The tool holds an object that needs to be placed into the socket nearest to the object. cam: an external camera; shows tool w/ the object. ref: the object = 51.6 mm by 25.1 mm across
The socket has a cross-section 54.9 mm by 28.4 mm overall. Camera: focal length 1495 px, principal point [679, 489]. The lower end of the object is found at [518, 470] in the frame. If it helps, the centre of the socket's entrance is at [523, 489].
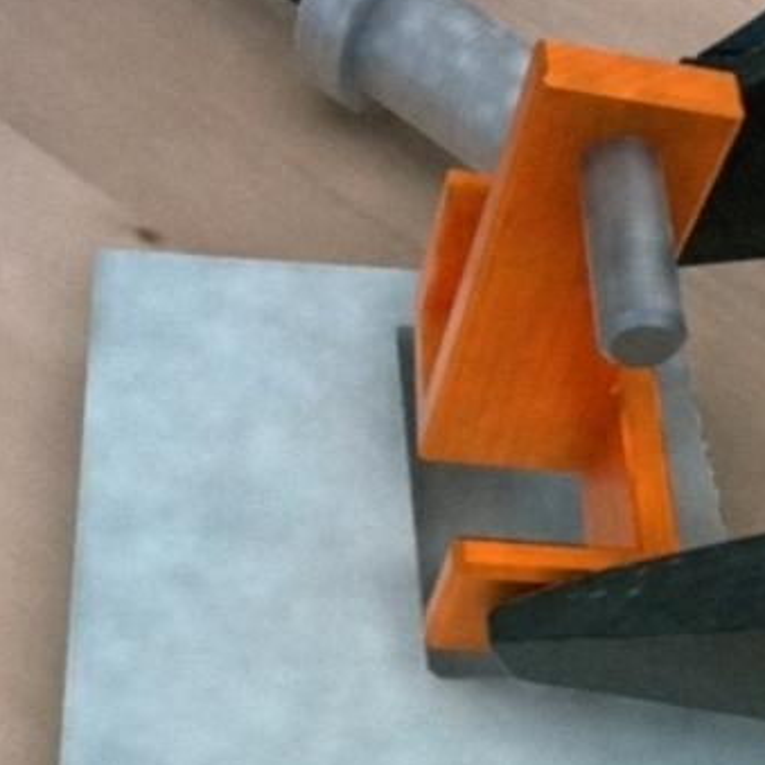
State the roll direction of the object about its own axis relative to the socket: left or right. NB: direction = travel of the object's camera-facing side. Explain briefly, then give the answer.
Across its bottom, its midline runs from [416, 461] to [616, 478]
Matched to the socket, that would run from [417, 464] to [615, 474]
So it's rolled about 2° left
=> Left
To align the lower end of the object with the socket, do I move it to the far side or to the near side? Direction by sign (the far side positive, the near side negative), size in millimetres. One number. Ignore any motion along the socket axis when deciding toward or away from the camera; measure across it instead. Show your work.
Bottom at [518, 470], socket at [523, 489]
Gap along the axis ≈ 5.2 mm
Pushed straight in, it lands at [511, 495]
Its miss has a component of 9.7 px to the near side
Scale that way ≈ 6.12 px/mm
Offset = 9.7 / 6.12 = 1.6 mm
=> 1.6
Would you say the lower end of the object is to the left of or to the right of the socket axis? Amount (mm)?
Left, 1.2 mm
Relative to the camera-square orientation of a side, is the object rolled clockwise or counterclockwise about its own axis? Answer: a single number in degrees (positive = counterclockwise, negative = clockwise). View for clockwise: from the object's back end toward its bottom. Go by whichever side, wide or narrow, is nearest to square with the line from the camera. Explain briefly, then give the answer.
Across its bottom, its midline runs from [416, 461] to [616, 478]
Square to the camera, that would run from [423, 430] to [612, 508]
So it's rolled about 22° counterclockwise
=> 22
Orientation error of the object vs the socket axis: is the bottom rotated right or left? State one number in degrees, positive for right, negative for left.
-4
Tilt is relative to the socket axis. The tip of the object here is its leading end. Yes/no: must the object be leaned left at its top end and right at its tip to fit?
yes
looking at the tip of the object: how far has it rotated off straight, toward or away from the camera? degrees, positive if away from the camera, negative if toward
+4°
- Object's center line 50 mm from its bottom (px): [638, 183]
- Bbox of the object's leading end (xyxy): [412, 302, 632, 661]
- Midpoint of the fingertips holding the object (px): [493, 428]
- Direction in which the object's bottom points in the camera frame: [-0.32, 0.55, 0.78]
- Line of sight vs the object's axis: 37°
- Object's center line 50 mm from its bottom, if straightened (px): [613, 153]
